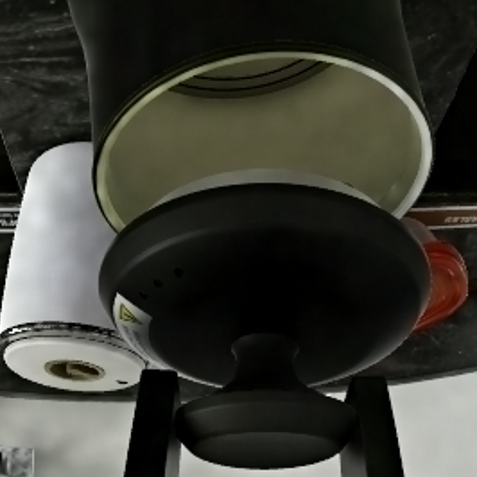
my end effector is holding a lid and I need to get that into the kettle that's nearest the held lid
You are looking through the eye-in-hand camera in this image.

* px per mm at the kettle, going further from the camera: 2.7
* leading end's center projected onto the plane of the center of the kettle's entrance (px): [261, 239]
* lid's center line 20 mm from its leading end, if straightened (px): [274, 342]

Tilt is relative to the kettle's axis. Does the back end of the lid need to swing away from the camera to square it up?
Yes

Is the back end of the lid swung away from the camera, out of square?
No

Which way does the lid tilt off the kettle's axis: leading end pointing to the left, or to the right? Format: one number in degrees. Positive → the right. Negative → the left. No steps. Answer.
5
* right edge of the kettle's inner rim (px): [423, 171]
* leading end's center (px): [264, 269]

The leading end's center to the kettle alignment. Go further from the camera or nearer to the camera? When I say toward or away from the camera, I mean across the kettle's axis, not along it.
nearer

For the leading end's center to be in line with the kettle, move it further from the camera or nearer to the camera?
nearer
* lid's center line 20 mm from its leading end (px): [265, 338]
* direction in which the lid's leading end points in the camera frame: [0.02, -0.68, 0.73]
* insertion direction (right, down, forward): [-0.08, -0.76, 0.64]
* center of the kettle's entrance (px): [268, 193]
